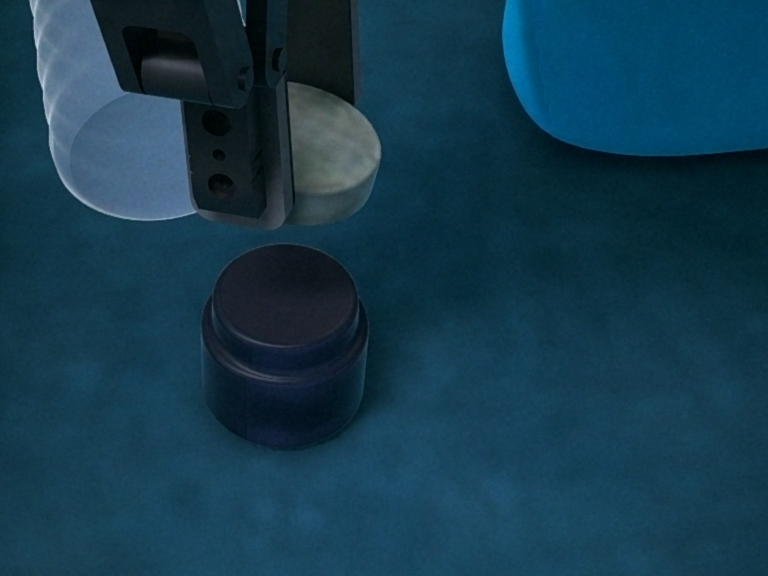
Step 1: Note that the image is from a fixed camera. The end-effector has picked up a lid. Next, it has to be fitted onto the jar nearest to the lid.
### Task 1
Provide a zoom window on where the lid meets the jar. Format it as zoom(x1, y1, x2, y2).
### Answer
zoom(100, 10, 470, 380)
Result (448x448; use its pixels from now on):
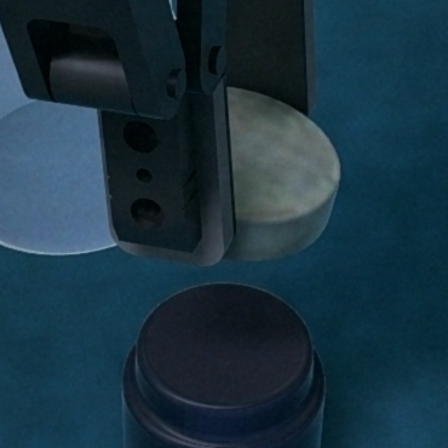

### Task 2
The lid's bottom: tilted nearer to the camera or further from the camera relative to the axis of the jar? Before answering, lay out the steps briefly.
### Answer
If it were straight, the lid would be seen about 45° from end-on
It's seen about 52° from end-on
Its tail end leans 52 - 45 = 7° further from the camera, so its bottom points nearer to the camera
Answer: Nearer

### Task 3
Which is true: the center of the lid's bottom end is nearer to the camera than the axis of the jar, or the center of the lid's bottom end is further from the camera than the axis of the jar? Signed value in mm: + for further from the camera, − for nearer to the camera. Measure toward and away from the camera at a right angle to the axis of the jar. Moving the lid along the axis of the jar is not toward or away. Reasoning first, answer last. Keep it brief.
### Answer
Bottom at [225, 192], jar at [225, 343]
Gap along the axis ≈ 32.6 mm
Pushed straight on, it lands at [222, 311]
Its miss has a component of 32.0 px further from the camera
Scale that way ≈ 3.76 px/mm
Offset = 32.0 / 3.76 = 8.5 mm
Answer: 8.5

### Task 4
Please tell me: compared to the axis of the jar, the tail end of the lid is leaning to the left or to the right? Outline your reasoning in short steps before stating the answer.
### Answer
Bottom at [225, 192]
10 mm back along its center line: [235, 151]
If it were straight, that would be at [226, 154]
The difference has a component of 9.2 px to the right
At about 5.4 px/mm, that's 9.2 / 5.4 = 1.7 mm
Its tail end leans asin(1.7 / 10) = 10° that way, so its bottom points to the left
Answer: Right

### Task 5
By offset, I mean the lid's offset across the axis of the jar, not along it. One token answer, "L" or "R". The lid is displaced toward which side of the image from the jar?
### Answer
L

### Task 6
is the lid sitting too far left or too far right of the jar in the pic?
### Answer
too far left
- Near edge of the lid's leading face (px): [225, 262]
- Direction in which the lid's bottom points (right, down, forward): [-0.22, 0.73, 0.65]
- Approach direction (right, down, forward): [-0.05, 0.67, 0.74]
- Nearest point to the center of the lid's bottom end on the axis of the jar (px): [228, 225]
